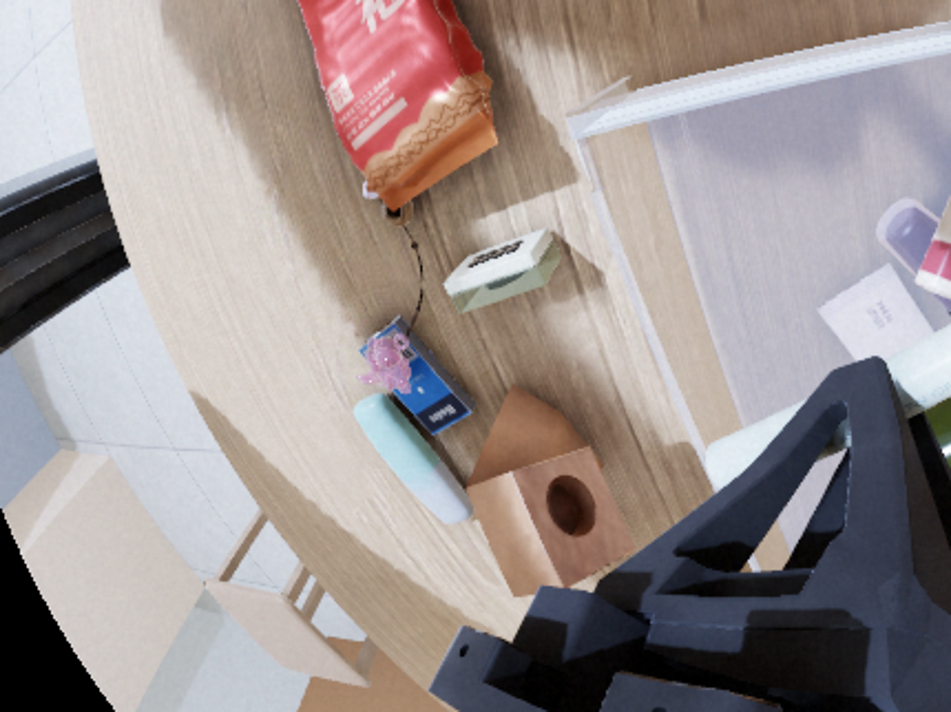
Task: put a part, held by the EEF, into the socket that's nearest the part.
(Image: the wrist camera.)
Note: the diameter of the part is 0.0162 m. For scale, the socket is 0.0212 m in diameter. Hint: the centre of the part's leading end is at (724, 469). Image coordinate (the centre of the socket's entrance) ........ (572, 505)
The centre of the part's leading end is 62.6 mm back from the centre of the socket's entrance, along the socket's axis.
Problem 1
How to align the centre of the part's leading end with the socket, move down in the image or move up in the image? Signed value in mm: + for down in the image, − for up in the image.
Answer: -3.9

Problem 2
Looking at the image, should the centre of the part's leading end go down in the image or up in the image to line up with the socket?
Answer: Up

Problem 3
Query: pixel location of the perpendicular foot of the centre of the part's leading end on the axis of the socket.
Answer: (718, 456)

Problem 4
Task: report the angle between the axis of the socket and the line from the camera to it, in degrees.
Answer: 42 degrees

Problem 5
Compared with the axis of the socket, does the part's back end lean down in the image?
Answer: No

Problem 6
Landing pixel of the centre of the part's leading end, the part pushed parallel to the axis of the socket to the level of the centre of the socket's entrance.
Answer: (576, 516)

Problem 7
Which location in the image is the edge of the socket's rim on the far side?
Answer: (594, 499)

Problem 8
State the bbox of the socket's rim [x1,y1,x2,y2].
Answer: [546, 474, 596, 536]

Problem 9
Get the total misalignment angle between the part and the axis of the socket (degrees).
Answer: 3 degrees
